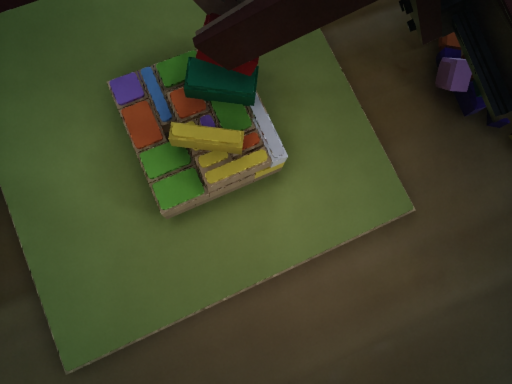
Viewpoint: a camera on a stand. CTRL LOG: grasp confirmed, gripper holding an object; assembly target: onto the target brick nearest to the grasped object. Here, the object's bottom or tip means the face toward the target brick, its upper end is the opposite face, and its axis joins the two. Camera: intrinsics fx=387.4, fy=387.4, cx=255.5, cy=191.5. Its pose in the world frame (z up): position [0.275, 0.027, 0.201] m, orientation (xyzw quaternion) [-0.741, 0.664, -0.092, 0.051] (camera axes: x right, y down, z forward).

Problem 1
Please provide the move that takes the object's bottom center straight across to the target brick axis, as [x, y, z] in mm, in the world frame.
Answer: [-5.5, 1.7, 0.0]
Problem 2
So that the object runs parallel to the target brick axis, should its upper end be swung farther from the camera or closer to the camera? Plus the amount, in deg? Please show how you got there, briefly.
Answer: Bottom at x=226, y=52
10 mm back along its center line: x=233, y=36
If it were straight, that would be at x=226, y=38
The difference has a component of 1.9 px farther from the camera
At about 2.28 px/mm, that's 1.9 / 2.28 = 0.8 mm
Its upper end leans asin(0.8 / 10) = 5° that way, so its bottom points closer to the camera
Final answer: 5° closer
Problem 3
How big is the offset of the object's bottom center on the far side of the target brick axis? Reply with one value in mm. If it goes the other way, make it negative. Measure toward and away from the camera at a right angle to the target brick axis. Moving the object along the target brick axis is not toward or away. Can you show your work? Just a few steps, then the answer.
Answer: Bottom at x=226, y=52, target brick at x=221, y=75
Gap along the axis ≈ 9.8 mm
Pushed straight on, it lands at x=226, y=64
Its miss has a component of 10.9 px farther from the camera
Scale that way ≈ 2.07 px/mm
Offset = 10.9 / 2.07 = 5.3 mm
Final answer: 5.3
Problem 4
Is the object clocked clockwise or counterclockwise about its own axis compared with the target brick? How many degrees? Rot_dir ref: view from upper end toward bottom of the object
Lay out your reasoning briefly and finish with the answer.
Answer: Across its bottom, its midline runs from x=199, y=42 to x=253, y=61
Matched to the target brick, that would run from x=198, y=44 to x=253, y=59
So it's rolled about 4° clockwise
Final answer: 4° clockwise
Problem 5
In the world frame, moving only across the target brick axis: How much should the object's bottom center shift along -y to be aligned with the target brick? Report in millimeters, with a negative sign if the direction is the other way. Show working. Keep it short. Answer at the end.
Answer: Move right ≈ -2.5 mm, along [0.14, -0.99, 0.00]
Move farther from the camera ≈ -5.2 mm, along [0.99, 0.14, 0.00]
y: -2.5 × -0.99 + -5.2 × 0.14 = 1.7 mm
Final answer: -1.7
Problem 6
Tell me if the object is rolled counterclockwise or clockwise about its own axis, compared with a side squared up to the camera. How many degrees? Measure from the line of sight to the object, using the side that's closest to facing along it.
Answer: 8° counterclockwise
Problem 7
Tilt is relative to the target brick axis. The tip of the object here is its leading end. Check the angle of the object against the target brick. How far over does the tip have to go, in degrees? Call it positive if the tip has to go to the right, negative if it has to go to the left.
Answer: +15°
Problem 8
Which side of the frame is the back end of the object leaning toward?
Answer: Right
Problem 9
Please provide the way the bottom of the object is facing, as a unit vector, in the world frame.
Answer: [-0.12, 0.24, -0.96]
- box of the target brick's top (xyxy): [185, 56, 256, 93]
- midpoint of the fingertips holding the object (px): x=206, y=25
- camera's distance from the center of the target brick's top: 17.9 cm
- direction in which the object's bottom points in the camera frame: [-0.32, 0.28, 0.91]
